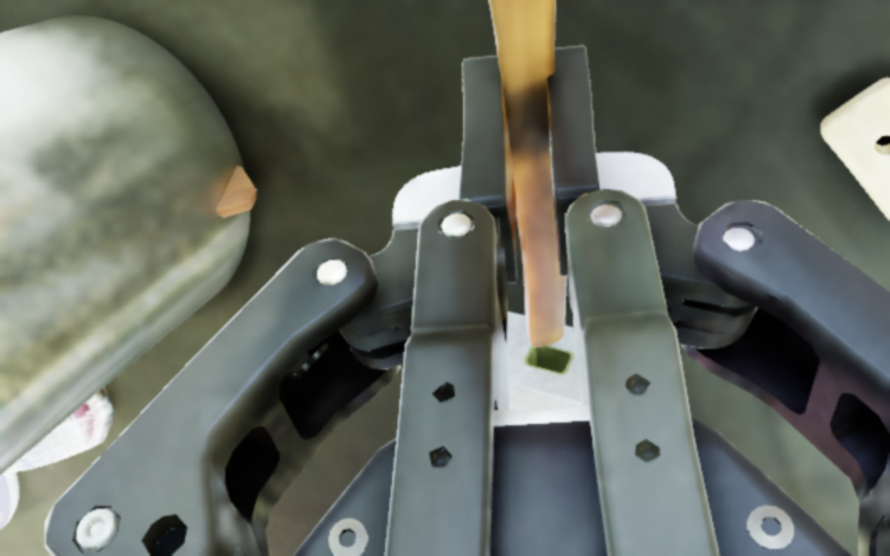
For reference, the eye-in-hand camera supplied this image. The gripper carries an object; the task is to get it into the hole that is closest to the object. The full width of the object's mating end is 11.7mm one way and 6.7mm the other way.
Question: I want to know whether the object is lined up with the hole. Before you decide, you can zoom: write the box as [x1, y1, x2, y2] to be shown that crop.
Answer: [470, 230, 630, 390]
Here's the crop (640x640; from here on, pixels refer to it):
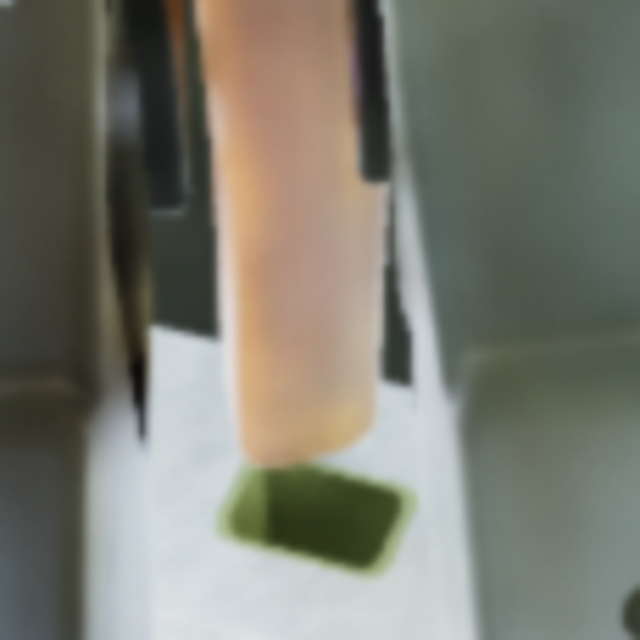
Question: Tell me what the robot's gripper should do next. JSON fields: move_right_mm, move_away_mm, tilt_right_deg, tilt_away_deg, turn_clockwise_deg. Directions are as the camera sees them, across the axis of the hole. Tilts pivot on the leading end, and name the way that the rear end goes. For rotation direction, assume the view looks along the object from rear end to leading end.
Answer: {"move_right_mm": 0.4, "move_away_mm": -0.3, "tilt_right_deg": 0, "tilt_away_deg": 12, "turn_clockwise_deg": 34}
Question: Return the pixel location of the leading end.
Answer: [303, 428]
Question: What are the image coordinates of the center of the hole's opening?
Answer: [315, 513]
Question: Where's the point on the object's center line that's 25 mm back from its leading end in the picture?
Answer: [294, 302]
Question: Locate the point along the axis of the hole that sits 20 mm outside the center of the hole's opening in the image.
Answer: [304, 375]
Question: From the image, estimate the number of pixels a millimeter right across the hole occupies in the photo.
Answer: 12.5
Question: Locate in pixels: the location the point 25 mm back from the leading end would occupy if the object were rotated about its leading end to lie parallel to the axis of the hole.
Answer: [288, 241]
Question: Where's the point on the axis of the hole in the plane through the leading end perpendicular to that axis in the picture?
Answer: [308, 431]
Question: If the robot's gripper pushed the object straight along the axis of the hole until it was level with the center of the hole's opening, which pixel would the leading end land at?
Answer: [310, 510]
